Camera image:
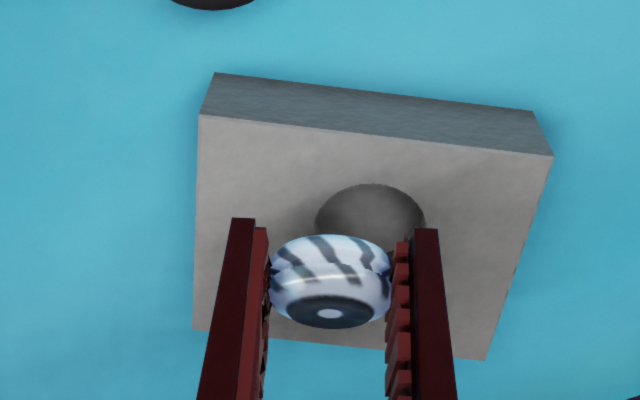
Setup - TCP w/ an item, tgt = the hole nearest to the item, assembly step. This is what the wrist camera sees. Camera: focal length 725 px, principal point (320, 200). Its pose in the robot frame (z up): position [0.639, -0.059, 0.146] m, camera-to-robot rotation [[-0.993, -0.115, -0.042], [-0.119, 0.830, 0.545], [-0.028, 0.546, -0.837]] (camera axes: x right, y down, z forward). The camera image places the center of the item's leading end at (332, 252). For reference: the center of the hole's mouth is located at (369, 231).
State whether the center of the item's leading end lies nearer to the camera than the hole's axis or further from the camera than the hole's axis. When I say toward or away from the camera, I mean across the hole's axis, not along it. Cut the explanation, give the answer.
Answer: nearer

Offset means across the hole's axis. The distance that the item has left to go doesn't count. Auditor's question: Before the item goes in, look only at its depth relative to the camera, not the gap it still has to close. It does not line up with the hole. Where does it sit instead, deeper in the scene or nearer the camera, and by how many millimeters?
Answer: Nearer the camera, 9 mm

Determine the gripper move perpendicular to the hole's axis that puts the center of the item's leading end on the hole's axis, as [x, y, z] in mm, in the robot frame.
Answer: [-8.7, 7.6, 0.0]

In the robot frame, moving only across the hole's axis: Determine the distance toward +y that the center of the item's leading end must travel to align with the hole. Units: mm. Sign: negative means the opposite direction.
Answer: 8

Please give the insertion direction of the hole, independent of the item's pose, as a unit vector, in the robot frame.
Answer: [0.00, 0.00, -1.00]

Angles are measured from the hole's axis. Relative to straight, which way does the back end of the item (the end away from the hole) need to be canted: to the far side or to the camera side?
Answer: Camera side

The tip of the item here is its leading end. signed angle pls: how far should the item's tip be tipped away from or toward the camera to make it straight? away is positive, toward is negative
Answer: +27°

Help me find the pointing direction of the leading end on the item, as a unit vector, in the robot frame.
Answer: [0.04, -0.45, -0.89]

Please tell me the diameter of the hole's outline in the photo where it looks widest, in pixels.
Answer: 113

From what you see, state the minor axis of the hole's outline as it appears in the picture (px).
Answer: 91

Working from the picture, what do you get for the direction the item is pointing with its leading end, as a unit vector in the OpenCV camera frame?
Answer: [0.04, -0.86, 0.50]

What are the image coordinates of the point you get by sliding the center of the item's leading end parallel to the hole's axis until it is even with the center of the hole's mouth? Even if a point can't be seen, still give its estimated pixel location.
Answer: (333, 196)

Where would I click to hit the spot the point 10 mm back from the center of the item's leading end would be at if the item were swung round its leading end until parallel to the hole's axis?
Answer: (331, 287)

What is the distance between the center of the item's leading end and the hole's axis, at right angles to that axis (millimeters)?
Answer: 12
